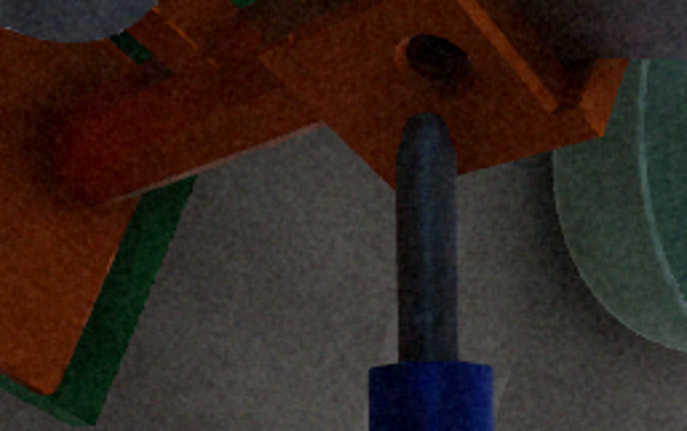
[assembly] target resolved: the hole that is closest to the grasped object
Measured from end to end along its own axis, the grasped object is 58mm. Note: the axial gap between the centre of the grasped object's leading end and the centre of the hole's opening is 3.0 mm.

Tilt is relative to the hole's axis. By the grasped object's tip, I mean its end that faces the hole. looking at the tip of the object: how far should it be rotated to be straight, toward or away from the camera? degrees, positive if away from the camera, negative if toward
+10°
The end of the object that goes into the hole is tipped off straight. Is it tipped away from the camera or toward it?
toward
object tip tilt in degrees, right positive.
-22
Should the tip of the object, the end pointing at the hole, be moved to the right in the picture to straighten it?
Yes
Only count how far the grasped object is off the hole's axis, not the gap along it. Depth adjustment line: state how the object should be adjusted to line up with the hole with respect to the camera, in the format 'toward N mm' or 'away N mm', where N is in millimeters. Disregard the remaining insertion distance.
toward 4 mm
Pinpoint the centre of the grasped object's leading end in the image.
(425, 118)
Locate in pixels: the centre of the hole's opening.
(435, 66)
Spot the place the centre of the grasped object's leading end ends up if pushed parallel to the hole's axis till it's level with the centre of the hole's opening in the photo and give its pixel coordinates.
(435, 92)
